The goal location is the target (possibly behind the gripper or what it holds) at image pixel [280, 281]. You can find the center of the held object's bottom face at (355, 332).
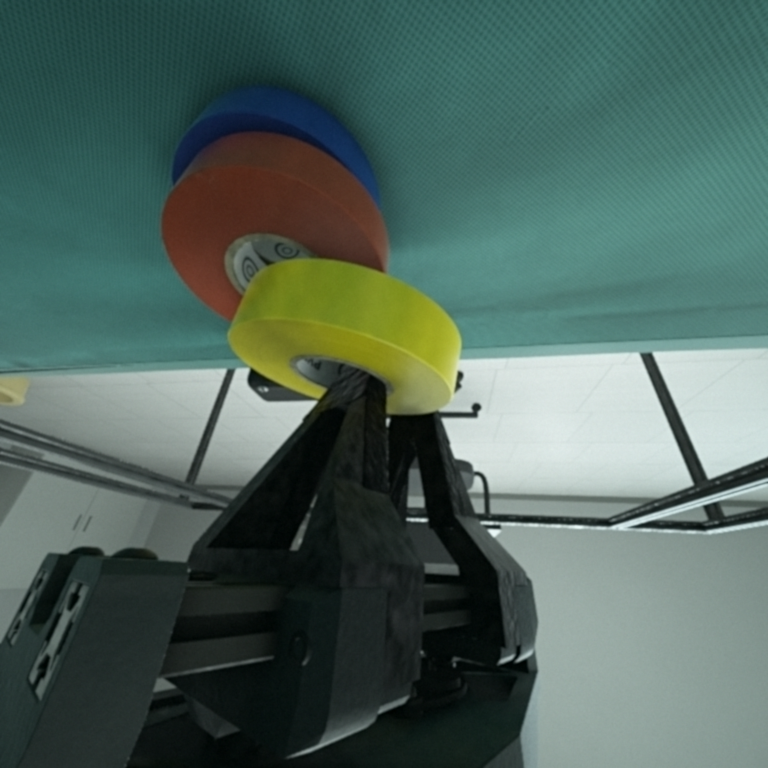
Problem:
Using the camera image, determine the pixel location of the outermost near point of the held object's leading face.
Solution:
(384, 271)
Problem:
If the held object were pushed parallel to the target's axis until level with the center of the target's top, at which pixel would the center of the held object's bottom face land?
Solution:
(358, 309)
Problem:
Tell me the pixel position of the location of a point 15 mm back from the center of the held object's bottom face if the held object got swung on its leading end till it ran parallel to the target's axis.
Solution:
(350, 366)
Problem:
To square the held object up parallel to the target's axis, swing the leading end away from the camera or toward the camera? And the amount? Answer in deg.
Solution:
away, 13°
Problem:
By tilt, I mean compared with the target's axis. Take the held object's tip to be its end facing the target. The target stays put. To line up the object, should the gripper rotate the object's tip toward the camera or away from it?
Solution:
Rotate the tip 13° away from the camera.
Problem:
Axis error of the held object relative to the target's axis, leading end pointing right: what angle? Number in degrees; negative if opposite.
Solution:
5
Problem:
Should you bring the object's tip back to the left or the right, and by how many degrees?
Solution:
The left, 5°
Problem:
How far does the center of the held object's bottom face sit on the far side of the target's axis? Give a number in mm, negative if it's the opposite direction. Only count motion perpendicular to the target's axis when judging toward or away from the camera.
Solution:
3
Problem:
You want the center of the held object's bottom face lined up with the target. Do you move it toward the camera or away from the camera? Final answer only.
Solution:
toward
